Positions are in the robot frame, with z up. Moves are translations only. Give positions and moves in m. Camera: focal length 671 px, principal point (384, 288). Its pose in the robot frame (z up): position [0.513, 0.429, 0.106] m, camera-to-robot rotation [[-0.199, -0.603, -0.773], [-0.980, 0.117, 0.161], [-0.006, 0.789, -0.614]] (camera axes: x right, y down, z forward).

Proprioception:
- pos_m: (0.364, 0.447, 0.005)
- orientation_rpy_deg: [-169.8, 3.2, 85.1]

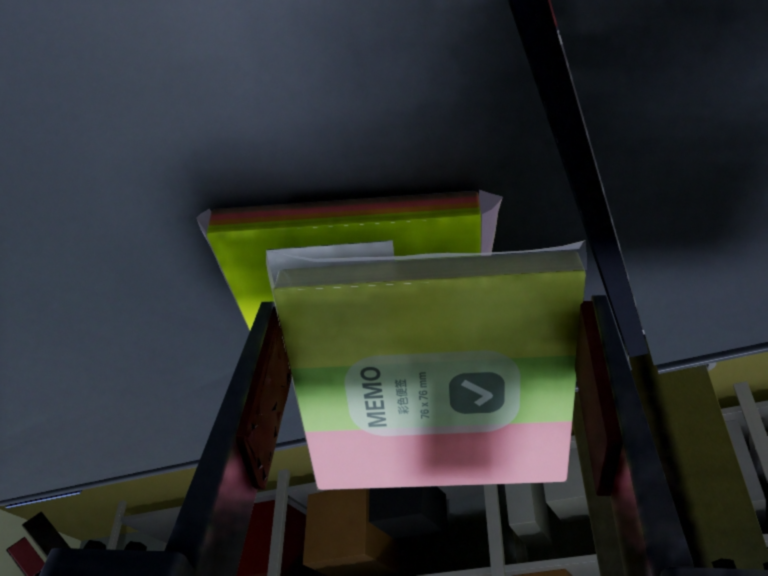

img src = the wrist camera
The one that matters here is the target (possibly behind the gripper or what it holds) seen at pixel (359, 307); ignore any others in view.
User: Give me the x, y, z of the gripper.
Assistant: (0.364, 0.447, 0.005)

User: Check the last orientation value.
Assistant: [-169.8, 3.2, 85.1]

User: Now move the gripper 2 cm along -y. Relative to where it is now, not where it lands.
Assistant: (0.000, -0.020, 0.000)
